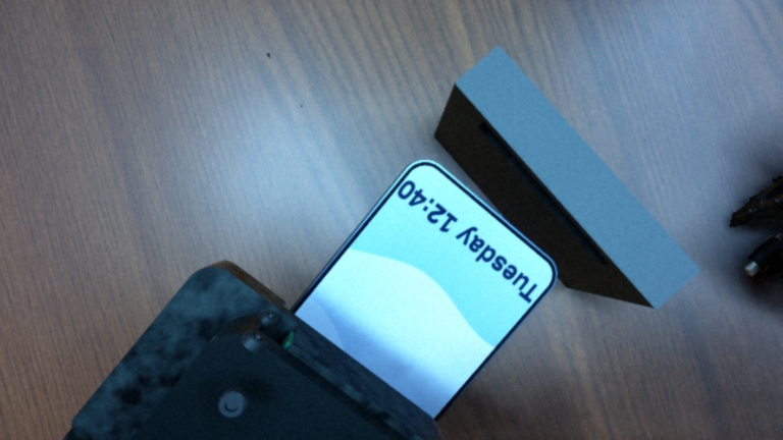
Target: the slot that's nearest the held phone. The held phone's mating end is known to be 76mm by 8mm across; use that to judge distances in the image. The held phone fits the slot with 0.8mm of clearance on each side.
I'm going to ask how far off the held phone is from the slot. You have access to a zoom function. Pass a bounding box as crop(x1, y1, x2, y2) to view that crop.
crop(270, 0, 710, 440)
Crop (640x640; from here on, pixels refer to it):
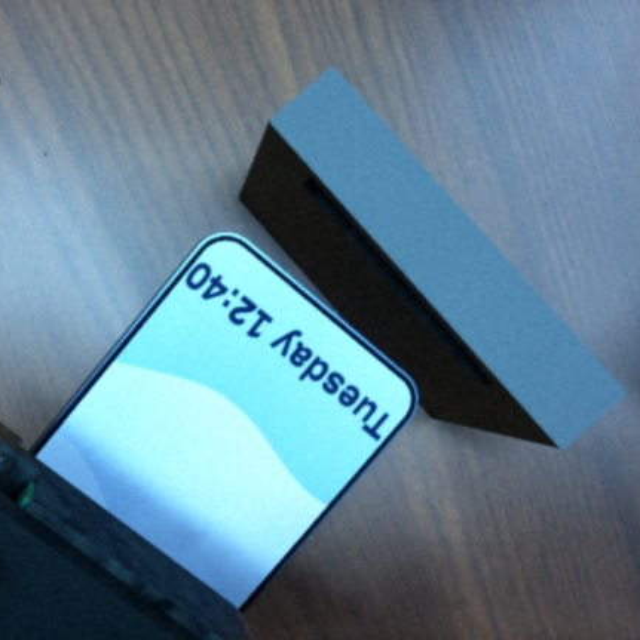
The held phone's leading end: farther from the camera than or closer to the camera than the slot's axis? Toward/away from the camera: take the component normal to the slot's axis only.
closer
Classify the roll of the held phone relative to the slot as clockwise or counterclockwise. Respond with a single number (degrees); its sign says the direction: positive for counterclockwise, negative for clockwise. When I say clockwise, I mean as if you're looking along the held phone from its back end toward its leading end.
-9
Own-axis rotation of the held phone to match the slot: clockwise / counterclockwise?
counterclockwise
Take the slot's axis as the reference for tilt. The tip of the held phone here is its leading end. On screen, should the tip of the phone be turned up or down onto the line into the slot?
down
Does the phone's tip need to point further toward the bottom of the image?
Yes
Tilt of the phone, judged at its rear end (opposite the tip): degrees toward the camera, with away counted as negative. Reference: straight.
-8°
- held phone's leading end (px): (326, 306)
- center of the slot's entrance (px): (395, 281)
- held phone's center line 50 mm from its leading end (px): (208, 445)
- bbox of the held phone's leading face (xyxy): [230, 227, 421, 385]
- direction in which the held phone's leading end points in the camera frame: [0.64, -0.77, -0.06]
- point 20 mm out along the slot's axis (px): (343, 327)
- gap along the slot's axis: 21.9 mm
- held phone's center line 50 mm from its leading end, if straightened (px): (187, 427)
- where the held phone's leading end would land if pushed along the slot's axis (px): (385, 255)
